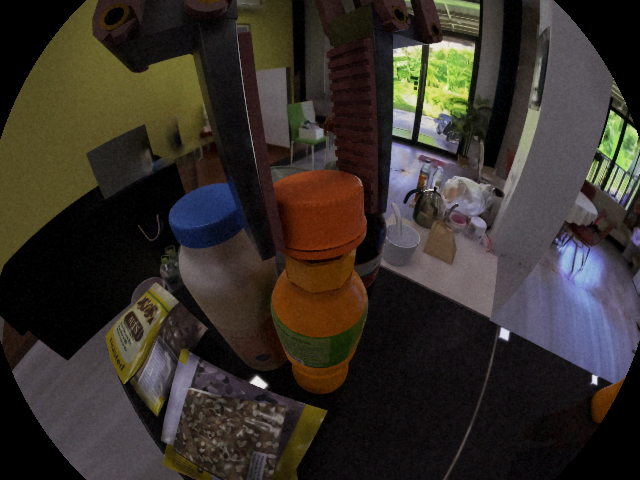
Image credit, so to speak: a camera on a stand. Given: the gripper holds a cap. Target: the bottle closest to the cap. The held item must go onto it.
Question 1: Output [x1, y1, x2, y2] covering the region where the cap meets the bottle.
[250, 120, 400, 270]
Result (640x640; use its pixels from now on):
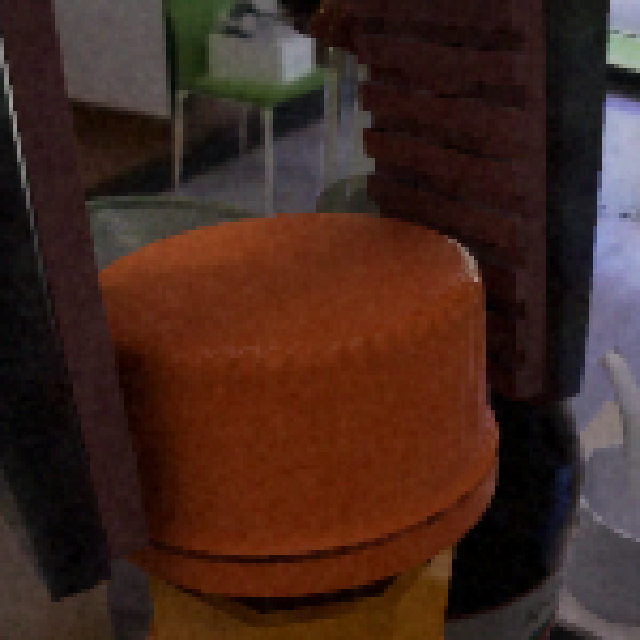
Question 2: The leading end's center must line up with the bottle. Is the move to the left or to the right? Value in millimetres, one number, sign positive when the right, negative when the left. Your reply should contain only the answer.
-0.2
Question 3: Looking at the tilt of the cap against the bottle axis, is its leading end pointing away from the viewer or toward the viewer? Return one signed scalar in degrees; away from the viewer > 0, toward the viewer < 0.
-9
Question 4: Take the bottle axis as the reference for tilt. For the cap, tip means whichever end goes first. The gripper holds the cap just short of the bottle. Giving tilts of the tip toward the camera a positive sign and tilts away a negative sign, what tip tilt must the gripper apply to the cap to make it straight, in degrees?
-9°
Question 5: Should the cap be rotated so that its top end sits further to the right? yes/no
yes
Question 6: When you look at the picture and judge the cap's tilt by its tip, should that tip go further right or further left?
The tip should go further left.
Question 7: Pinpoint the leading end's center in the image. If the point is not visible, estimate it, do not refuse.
(295, 473)
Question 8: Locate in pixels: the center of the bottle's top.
(293, 508)
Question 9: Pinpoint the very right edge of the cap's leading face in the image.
(494, 456)
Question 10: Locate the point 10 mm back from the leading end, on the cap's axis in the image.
(281, 359)
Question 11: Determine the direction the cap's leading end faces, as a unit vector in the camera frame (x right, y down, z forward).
[0.10, 0.84, 0.54]
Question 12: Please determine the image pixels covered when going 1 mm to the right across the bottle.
12.2
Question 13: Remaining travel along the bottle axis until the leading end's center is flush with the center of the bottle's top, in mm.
3.5 mm
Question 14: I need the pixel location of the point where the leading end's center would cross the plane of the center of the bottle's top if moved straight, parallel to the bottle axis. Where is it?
(295, 506)
